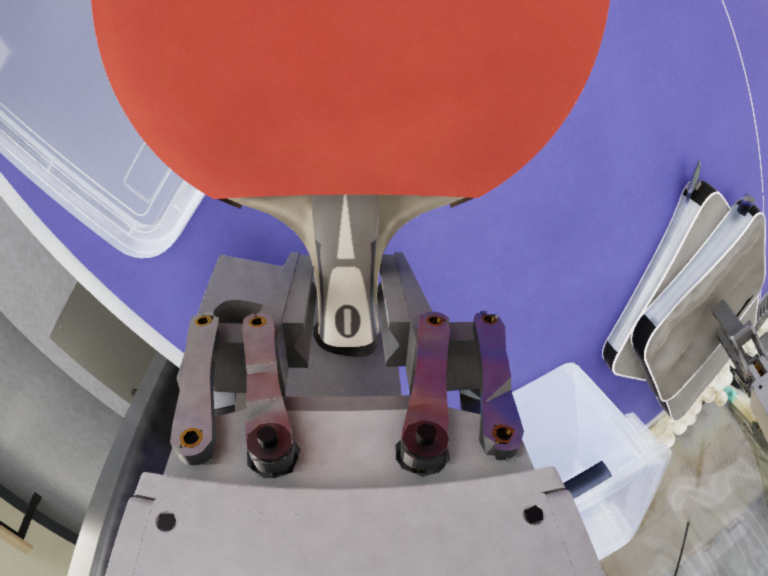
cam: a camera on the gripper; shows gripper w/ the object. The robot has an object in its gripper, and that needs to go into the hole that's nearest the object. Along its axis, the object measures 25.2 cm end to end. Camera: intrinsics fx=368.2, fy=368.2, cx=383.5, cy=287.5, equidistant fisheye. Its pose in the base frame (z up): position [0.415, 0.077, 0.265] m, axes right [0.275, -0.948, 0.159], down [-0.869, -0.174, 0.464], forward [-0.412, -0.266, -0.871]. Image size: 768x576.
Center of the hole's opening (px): [345, 336]
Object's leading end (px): [348, 329]
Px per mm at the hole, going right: 1.7
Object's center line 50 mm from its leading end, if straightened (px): [373, 265]
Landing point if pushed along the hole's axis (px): [345, 336]
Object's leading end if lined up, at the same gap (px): [348, 329]

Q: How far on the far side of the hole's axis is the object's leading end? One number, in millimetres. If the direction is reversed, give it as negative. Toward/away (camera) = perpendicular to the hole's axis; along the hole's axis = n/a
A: -0.1

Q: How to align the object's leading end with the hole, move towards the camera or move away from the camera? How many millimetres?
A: Away, 0.1 mm

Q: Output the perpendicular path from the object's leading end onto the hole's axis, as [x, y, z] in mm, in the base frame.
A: [0.0, -0.1, 0.0]

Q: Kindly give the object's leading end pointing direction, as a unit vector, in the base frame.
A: [-0.88, -0.26, -0.41]

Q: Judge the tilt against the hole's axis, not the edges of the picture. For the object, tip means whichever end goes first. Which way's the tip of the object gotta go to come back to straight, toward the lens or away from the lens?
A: Toward

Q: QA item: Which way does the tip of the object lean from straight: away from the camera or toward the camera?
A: The tip leans 12° away from the camera.

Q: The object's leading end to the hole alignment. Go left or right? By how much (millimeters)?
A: Right, 0.1 mm

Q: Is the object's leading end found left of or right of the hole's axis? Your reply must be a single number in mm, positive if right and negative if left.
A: -0.1
